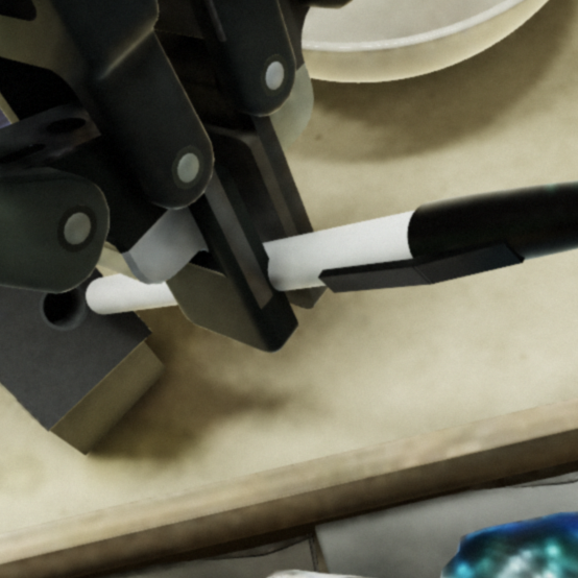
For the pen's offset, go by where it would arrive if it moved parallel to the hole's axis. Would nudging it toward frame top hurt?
Yes
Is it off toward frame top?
Yes
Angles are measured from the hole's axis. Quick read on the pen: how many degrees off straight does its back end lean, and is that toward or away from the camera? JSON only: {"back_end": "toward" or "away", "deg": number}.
{"back_end": "away", "deg": 2.7}
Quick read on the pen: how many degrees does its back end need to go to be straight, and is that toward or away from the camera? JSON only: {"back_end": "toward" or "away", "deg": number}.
{"back_end": "toward", "deg": 2.7}
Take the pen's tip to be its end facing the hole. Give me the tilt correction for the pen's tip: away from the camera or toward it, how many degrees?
Away from the camera, 2.7°
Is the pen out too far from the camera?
Yes
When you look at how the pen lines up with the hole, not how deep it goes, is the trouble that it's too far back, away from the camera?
Yes
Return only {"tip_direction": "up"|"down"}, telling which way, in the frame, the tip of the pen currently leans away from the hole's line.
{"tip_direction": "down"}
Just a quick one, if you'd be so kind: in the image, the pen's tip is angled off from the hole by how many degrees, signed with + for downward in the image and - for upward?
+9.3°
